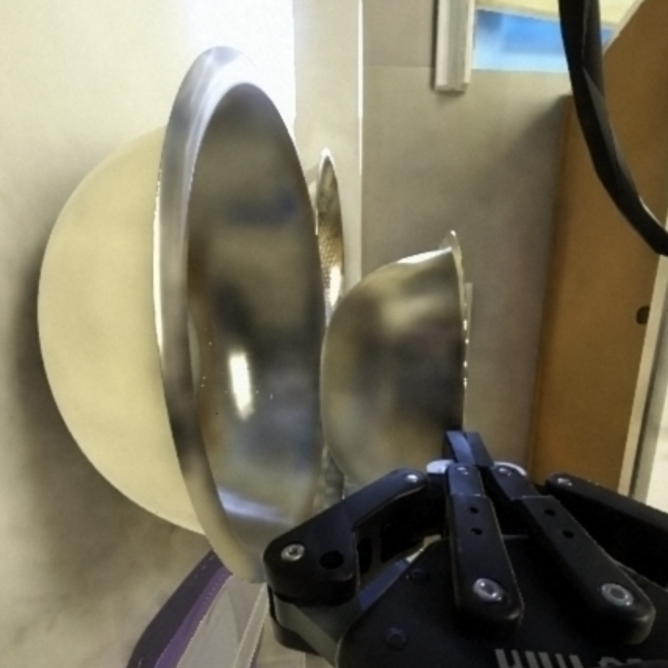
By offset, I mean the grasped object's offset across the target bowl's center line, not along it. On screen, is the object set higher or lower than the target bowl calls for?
lower
